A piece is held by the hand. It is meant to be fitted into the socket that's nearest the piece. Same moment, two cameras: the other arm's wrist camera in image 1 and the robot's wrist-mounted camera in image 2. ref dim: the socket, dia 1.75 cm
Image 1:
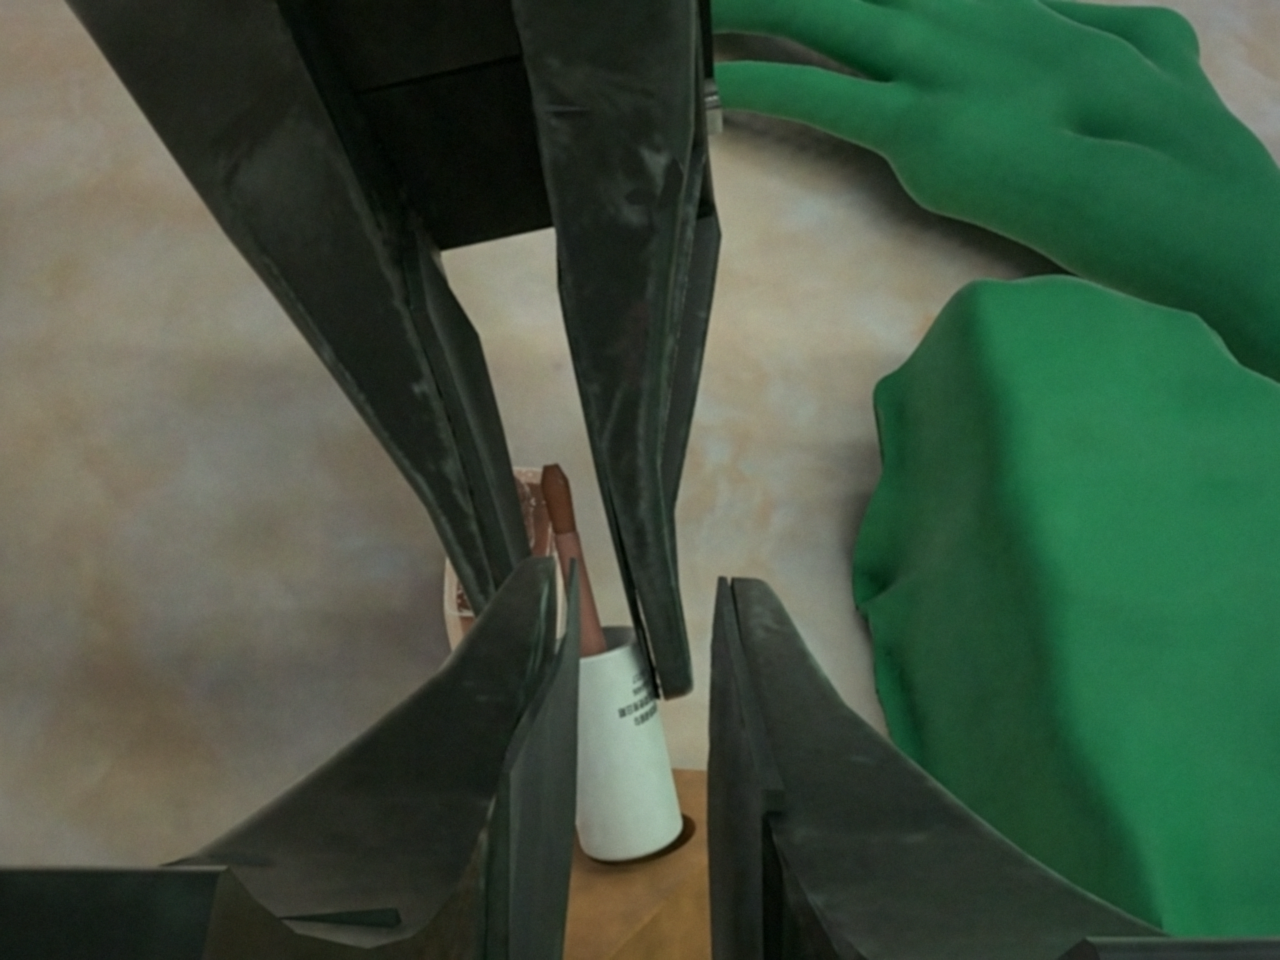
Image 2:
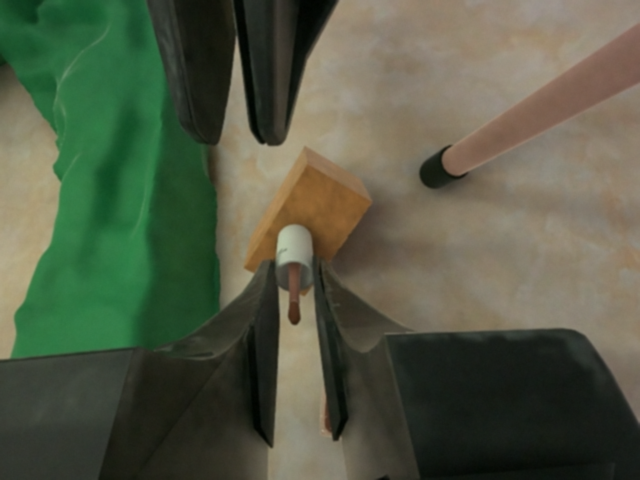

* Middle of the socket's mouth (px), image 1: [640, 837]
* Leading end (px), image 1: [632, 838]
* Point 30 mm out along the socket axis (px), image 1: [597, 654]
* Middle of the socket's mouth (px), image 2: [293, 245]
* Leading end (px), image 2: [294, 238]
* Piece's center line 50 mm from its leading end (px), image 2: [294, 307]
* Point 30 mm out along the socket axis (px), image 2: [294, 280]
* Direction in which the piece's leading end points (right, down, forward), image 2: [-0.06, -0.47, 0.88]
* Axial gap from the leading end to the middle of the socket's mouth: 2.2 mm
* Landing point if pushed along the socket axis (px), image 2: [294, 236]
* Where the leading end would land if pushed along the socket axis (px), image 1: [635, 851]
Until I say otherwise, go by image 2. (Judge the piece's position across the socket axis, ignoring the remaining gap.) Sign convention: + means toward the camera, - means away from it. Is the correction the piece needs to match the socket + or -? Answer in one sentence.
The correction is -.
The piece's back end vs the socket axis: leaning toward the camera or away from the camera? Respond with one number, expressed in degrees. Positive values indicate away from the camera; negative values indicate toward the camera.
1
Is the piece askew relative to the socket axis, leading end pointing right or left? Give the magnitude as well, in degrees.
Right, 1°
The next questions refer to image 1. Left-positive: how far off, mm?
1.1 mm
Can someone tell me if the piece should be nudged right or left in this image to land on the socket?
It should be nudged right.
